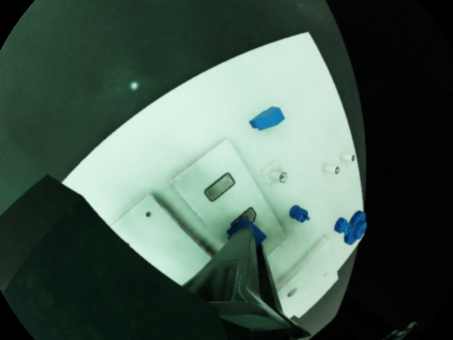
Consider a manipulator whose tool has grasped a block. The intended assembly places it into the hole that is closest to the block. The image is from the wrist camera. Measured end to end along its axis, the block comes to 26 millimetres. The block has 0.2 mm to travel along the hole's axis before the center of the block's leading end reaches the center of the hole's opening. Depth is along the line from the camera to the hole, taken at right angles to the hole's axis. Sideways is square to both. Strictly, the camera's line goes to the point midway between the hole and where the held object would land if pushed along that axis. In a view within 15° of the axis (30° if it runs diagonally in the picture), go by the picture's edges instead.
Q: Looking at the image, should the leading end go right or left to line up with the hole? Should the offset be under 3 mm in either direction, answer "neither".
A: Right
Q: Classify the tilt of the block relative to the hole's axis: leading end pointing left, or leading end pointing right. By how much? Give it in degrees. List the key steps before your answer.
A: Leading end at (236, 227)
10 mm back along its center line: (241, 232)
If it were straight, that would be at (242, 232)
The difference has a component of 0.1 px left
At about 1.32 px/mm, that's 0.1 / 1.32 = 0.1 mm
Its tail end leans asin(0.1 / 10) = 1° that way, so its leading end points right
So: 1 deg right
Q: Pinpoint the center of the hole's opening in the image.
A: (244, 220)
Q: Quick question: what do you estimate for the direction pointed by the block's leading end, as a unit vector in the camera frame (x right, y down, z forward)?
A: [-0.36, -0.16, 0.92]
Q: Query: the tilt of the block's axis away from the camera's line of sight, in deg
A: 37
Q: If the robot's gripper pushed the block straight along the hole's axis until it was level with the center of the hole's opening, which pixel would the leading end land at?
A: (236, 227)
